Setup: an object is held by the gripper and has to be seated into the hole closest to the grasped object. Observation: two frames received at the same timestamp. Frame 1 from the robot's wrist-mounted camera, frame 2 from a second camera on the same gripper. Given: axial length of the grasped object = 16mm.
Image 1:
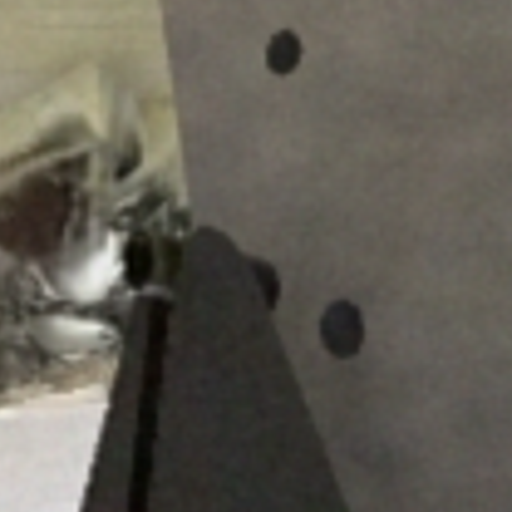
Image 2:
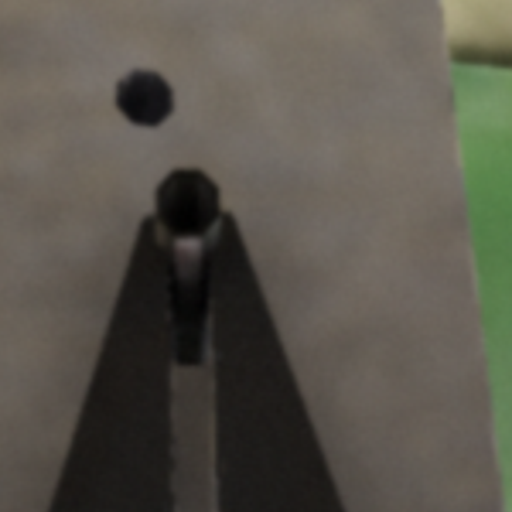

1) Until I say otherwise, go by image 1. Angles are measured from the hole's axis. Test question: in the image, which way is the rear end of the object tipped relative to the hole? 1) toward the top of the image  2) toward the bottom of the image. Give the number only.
2
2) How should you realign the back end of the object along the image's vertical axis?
Tilt it up
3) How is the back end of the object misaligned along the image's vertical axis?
Tilted down
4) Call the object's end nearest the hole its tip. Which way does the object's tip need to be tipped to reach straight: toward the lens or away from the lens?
Away from the lens, by 7.3°.
